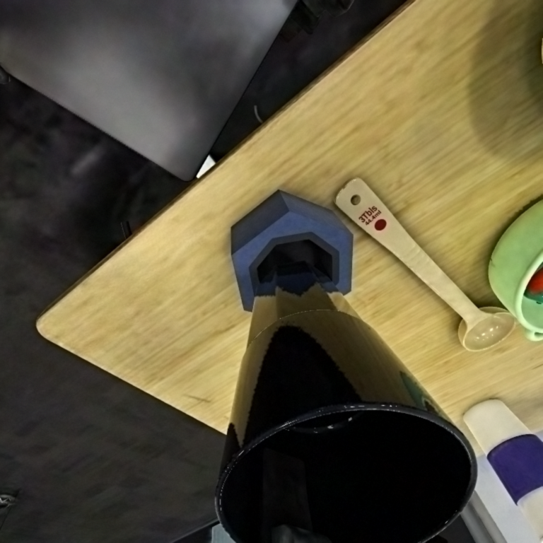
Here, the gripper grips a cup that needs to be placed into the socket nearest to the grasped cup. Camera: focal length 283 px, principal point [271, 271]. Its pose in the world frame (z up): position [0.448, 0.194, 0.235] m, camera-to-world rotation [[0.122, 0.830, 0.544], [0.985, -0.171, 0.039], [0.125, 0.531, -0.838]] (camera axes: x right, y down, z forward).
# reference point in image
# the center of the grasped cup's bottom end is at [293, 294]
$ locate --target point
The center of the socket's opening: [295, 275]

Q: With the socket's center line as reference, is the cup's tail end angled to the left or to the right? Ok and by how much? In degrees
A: left, 1 deg
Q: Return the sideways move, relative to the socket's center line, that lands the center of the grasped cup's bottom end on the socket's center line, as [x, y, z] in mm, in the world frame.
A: [-0.8, 6.0, 0.0]
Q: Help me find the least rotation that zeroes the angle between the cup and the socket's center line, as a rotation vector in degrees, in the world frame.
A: [-3, 10, 0]
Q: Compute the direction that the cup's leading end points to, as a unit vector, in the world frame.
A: [0.17, 0.06, -0.98]
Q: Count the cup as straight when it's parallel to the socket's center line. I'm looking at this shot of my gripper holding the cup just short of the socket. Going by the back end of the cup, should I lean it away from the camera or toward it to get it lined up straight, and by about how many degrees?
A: Away from the camera, 10°
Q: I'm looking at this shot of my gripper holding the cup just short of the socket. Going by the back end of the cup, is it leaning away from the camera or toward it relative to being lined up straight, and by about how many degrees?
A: Toward the camera, 10°
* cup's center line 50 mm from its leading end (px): [304, 336]
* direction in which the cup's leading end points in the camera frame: [-0.05, -0.39, 0.92]
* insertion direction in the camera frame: [-0.13, -0.53, 0.84]
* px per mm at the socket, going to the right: 1.3
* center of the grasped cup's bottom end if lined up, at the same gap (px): [301, 292]
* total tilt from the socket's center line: 10 deg
